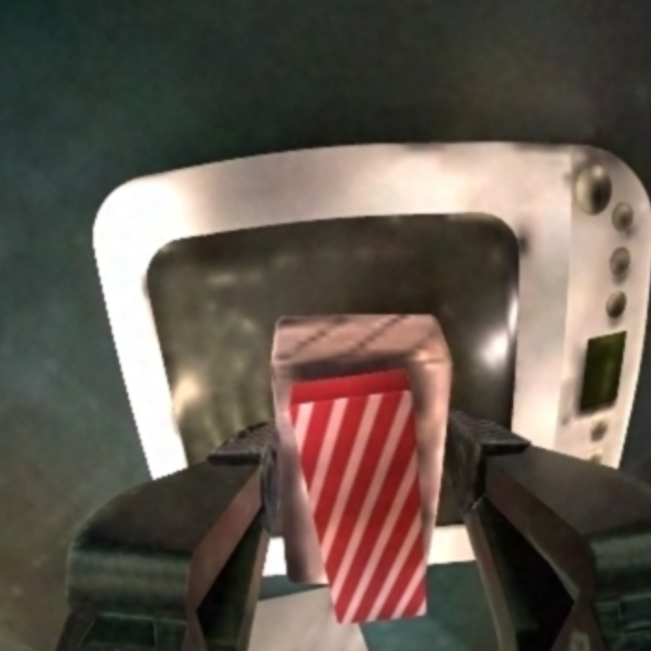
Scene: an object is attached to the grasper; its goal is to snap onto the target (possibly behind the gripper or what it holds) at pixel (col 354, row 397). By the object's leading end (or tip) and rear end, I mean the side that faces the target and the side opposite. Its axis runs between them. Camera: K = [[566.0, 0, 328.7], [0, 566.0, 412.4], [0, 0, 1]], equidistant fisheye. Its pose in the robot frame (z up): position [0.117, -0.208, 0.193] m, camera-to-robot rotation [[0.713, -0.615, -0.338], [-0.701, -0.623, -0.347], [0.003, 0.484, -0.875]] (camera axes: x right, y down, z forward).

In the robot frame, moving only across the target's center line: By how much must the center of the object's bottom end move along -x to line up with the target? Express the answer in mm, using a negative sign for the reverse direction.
+4.3
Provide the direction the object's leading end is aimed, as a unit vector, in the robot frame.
[0.07, 0.07, -1.00]
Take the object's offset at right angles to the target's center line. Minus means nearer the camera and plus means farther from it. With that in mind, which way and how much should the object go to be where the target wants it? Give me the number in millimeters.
+7.3 mm
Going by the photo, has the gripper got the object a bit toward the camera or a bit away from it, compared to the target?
A bit toward the camera, 7.3 mm.
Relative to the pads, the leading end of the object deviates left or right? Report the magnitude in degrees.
Left, 0.4°
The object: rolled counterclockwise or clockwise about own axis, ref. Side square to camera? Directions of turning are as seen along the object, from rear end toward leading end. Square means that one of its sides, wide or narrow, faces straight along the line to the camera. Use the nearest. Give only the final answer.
Clockwise
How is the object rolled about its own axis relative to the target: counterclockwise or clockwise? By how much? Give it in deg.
Clockwise, 4.7°
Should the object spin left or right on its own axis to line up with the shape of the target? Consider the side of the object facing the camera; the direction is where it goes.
Left
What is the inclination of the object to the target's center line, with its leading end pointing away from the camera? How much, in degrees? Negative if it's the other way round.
-5.6
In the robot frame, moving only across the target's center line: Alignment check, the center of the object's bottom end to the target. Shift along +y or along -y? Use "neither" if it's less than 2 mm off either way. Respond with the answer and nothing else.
-y
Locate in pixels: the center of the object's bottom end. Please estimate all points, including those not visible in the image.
[356, 437]
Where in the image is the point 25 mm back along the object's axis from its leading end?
[361, 505]
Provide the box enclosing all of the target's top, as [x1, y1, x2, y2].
[79, 142, 587, 579]
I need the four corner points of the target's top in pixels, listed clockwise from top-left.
[79, 184], [587, 142], [546, 552], [184, 579]
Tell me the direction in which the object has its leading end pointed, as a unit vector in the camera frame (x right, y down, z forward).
[-0.01, -0.57, 0.82]
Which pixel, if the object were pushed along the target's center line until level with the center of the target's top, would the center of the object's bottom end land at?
[351, 376]
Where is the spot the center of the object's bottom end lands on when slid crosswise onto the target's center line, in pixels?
[359, 460]
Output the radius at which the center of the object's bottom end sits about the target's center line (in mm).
7.3 mm
